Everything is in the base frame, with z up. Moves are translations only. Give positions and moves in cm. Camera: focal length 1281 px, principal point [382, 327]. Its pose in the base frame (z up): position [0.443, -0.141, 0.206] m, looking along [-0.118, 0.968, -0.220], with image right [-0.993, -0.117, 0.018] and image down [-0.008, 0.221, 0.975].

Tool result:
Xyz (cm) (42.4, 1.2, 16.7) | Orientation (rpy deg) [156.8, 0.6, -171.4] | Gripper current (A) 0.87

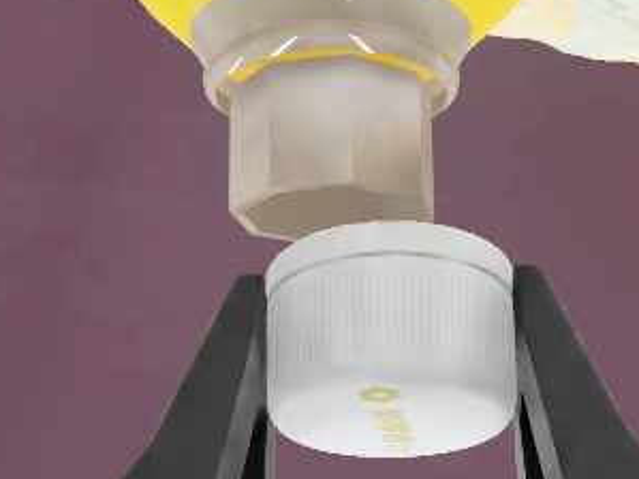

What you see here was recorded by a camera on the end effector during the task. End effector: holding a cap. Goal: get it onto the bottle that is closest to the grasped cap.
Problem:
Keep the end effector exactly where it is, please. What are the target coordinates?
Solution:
(42.4, 1.2, 16.7)
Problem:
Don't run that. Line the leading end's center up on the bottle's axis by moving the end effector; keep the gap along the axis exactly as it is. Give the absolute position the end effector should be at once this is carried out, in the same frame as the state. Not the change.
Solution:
(43.1, 0.9, 16.7)
